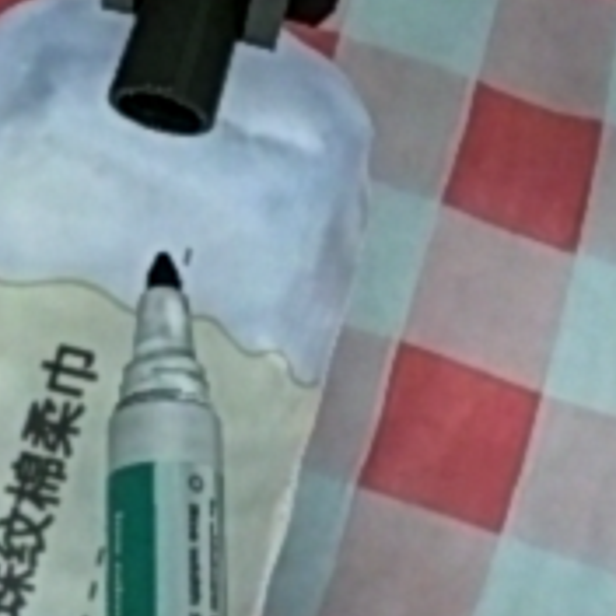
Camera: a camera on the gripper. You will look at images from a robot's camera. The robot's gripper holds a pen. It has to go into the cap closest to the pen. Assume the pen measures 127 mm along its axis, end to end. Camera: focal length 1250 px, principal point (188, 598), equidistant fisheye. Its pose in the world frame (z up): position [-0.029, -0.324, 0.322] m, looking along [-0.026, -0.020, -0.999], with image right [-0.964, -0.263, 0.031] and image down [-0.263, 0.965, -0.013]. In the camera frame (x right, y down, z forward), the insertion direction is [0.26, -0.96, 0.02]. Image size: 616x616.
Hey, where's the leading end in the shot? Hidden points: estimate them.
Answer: (163, 253)
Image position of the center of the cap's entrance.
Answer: (160, 112)
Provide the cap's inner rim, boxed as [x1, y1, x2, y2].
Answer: [118, 92, 202, 131]
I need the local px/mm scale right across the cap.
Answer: 6.9
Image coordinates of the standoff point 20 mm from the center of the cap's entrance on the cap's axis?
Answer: (122, 236)
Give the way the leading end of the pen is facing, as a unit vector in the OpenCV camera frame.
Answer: [-0.02, -0.97, 0.25]
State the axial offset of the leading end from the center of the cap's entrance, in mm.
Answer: 20
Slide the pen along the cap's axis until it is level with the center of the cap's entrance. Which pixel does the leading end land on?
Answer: (198, 134)
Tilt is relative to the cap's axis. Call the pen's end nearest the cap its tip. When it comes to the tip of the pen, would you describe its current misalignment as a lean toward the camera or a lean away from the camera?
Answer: Away
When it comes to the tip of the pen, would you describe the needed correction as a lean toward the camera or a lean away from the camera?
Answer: Toward
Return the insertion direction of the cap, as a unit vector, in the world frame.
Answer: [0.00, -1.00, 0.00]
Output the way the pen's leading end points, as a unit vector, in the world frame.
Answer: [0.26, -0.93, -0.24]
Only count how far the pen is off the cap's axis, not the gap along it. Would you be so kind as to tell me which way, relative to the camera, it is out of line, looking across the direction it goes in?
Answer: Away from the camera
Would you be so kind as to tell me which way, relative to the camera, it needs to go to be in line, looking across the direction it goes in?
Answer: Toward the camera
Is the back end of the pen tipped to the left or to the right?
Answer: right
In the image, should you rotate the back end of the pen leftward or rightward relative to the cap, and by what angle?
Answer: Leftward, 14.0°
